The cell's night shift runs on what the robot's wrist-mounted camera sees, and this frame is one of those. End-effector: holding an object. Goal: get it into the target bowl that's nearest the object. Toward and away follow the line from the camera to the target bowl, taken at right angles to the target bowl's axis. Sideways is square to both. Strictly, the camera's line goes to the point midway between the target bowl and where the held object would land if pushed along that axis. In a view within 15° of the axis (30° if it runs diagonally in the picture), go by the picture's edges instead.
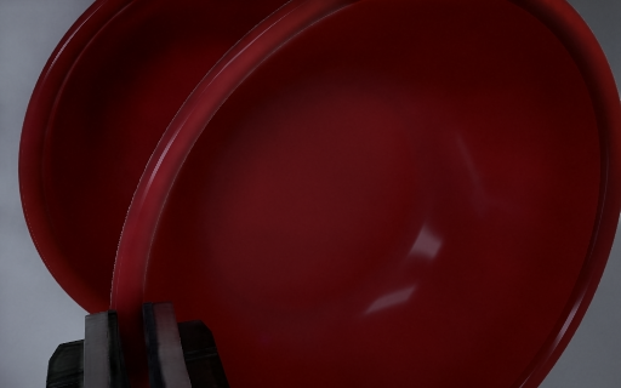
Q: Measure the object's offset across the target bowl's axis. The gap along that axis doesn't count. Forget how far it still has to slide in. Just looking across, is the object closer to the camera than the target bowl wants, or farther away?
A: farther away
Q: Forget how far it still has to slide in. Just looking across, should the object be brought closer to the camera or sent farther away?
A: closer
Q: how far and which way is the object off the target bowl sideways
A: 8.7 mm right
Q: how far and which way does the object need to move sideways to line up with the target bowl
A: 8.7 mm left
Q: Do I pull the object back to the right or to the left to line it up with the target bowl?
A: left
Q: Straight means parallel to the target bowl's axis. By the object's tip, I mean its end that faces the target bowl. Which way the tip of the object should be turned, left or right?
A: It should be turned to the right.
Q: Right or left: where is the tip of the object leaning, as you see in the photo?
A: left
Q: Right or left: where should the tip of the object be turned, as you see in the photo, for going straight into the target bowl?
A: right
